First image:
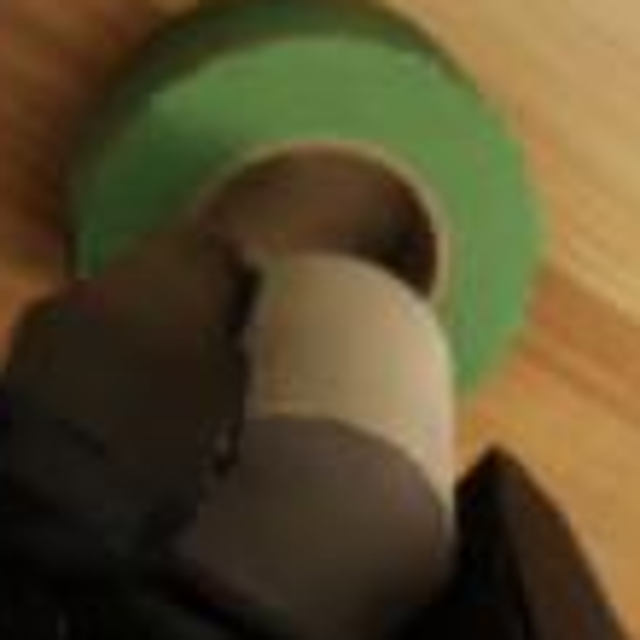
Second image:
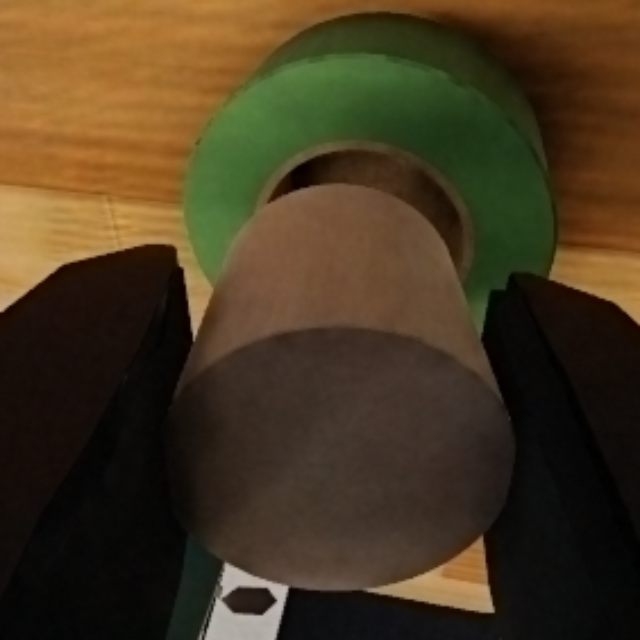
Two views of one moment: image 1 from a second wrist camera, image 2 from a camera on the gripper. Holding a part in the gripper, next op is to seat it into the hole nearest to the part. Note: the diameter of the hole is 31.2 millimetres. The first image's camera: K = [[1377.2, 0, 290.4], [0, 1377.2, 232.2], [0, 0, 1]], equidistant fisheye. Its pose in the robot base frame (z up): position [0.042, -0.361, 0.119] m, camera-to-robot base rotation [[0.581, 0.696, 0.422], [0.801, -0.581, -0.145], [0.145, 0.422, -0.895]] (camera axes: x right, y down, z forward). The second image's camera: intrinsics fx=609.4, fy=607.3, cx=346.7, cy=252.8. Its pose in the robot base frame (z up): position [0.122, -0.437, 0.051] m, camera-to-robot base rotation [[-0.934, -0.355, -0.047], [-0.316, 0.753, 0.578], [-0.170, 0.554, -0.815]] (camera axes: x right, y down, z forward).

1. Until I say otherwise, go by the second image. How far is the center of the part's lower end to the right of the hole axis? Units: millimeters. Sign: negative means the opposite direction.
-1.1
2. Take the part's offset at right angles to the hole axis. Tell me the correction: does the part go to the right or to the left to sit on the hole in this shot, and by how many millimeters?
To the right, 1.1 millimeters
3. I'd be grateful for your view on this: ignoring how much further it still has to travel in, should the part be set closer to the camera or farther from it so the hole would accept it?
farther
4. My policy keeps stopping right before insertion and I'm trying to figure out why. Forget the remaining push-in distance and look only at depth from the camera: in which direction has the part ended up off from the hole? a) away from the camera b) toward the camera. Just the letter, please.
b
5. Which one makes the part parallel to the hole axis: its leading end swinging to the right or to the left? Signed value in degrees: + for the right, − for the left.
8
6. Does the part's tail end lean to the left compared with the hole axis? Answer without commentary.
no
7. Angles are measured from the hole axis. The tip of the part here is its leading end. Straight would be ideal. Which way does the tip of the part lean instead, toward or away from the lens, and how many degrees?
Away from the lens, 10°
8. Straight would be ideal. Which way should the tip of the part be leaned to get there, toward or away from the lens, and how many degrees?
Toward the lens, 10°
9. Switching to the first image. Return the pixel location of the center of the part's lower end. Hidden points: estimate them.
(316, 371)
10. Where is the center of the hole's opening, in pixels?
(310, 268)
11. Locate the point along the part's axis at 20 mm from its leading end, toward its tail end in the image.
(301, 479)
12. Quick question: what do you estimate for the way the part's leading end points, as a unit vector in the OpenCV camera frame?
[0.08, -0.44, 0.90]
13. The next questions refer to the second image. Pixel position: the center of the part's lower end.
(338, 292)
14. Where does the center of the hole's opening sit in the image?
(361, 243)
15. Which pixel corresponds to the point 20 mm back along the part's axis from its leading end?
(338, 395)
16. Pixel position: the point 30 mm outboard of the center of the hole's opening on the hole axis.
(321, 385)
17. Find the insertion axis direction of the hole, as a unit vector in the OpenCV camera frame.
[0.17, -0.55, 0.81]
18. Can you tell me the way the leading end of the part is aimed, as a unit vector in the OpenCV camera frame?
[-0.01, -0.44, 0.90]
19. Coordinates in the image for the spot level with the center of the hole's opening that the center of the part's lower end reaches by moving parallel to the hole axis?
(360, 220)
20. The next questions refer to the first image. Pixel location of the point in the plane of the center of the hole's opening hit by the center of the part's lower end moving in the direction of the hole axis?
(292, 295)
